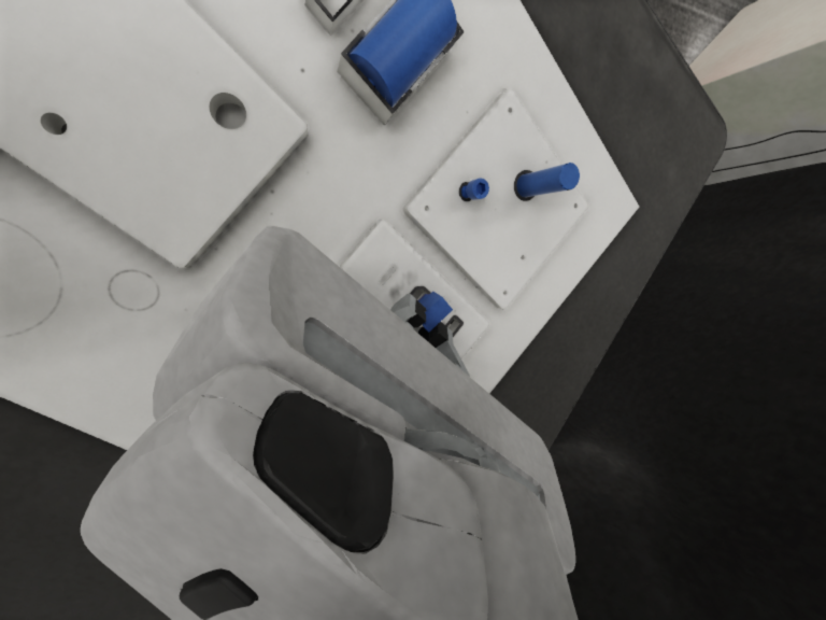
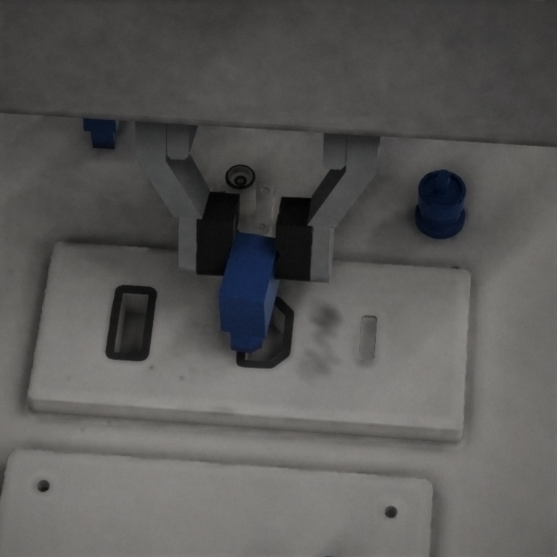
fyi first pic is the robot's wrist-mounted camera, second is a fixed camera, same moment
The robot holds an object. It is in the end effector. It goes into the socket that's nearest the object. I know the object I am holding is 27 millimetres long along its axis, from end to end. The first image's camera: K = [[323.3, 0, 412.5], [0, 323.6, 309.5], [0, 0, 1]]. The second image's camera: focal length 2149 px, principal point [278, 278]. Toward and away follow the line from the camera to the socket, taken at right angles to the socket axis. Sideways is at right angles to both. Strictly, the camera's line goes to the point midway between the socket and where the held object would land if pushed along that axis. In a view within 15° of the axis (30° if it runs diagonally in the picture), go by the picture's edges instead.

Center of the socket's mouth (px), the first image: [416, 300]
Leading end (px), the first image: [421, 303]
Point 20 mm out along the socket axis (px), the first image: [426, 306]
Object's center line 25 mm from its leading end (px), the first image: [434, 313]
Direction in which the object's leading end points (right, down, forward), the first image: [-0.29, -0.27, 0.92]
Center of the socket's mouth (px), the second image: [265, 331]
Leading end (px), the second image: [252, 326]
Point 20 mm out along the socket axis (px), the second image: [264, 292]
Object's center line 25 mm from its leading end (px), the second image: [250, 271]
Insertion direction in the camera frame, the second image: [0.01, 0.54, 0.84]
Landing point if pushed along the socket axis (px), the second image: [252, 332]
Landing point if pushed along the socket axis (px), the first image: [420, 303]
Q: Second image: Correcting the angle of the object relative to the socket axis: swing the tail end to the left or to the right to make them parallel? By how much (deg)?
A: 0°
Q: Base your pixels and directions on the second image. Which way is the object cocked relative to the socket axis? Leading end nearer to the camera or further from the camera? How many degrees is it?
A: Nearer, 4°
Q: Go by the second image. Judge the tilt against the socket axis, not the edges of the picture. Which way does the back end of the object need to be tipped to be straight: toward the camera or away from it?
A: The back end needs to be tipped toward the camera.
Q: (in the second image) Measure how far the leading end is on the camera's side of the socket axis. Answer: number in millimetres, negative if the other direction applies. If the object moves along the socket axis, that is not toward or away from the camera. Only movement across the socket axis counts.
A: 0.3
